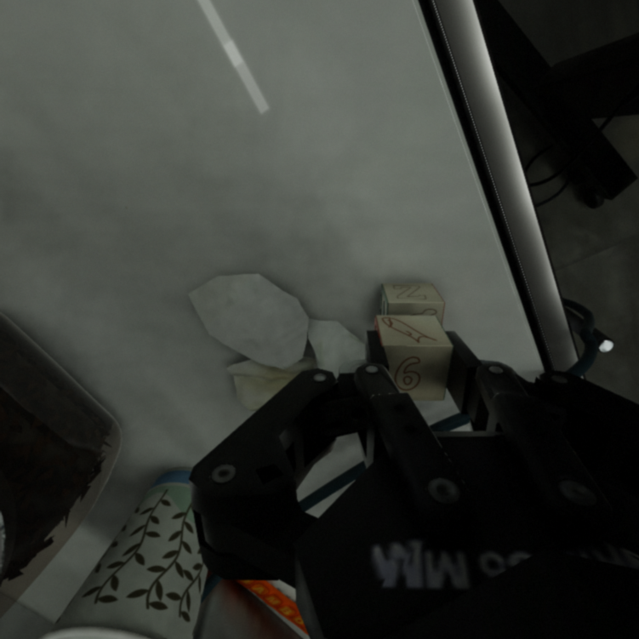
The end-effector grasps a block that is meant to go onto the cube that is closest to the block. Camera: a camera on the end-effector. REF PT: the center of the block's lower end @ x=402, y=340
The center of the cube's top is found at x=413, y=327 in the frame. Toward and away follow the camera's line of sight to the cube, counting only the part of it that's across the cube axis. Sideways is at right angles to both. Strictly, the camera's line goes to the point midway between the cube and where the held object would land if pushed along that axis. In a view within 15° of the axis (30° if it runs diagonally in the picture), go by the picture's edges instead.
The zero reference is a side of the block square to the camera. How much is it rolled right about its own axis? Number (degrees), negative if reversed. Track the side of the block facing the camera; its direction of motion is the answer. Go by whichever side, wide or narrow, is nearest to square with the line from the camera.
20
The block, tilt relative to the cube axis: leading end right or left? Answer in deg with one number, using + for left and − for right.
0
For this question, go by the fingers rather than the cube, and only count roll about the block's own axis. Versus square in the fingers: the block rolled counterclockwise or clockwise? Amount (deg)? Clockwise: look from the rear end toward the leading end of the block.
0 degrees
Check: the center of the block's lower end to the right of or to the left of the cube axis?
Left
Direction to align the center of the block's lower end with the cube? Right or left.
Right
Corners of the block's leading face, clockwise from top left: x=375, y=314, x=436, y=315, x=429, y=364, x=372, y=363
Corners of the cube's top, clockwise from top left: x=387, y=302, x=445, y=302, x=438, y=350, x=384, y=350
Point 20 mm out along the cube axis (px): x=421, y=346
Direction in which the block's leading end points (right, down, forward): [0.03, -0.44, 0.90]
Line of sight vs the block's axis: 32 degrees
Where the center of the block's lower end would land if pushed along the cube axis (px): x=399, y=329
